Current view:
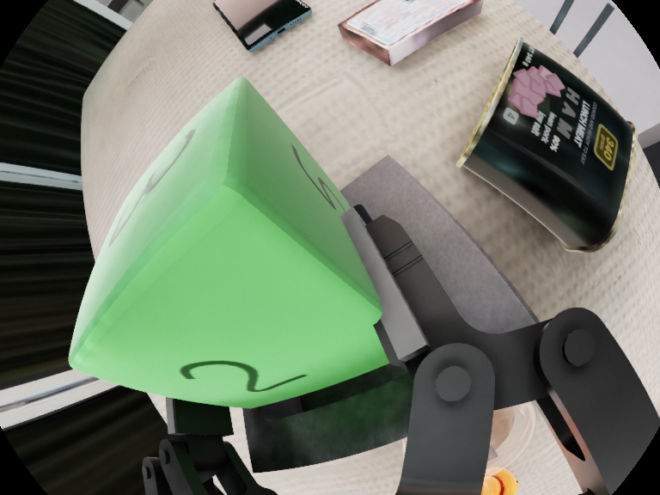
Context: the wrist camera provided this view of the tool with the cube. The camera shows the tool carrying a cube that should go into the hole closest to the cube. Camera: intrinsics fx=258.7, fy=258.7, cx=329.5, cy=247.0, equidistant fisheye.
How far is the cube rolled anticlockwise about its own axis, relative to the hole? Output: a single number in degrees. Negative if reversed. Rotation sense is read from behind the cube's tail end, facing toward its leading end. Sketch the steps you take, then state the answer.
Across its leading end, its midline runs from [239, 336] to [377, 253]
Matched to the hole, that would run from [239, 337] to [376, 252]
So it's rolled about 1° clockwise
So: -1

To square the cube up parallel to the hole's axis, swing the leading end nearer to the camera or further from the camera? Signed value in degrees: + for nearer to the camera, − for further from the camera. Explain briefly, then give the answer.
Leading end at [299, 301]
50 mm back along its center line: [192, 236]
If it were straight, that would be at [187, 235]
The difference has a component of 3.7 px nearer to the camera
At about 0.85 px/mm, that's 3.7 / 0.85 = 4.4 mm
Its tail end leans asin(4.4 / 50) = 5° that way, so its leading end points further from the camera
So: 5

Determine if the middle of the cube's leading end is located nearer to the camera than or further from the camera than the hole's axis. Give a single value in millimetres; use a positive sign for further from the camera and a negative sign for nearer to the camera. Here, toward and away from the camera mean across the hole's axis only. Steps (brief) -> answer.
Leading end at [299, 301], hole at [314, 308]
Gap along the axis ≈ 4.9 mm
Pushed straight in, it lands at [307, 305]
Its miss has a component of 7.8 px further from the camera
Scale that way ≈ 1.78 px/mm
Offset = 7.8 / 1.78 = 4.4 mm
So: 4.4
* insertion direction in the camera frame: [0.57, 0.49, 0.66]
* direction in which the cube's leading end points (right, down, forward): [0.51, 0.48, 0.71]
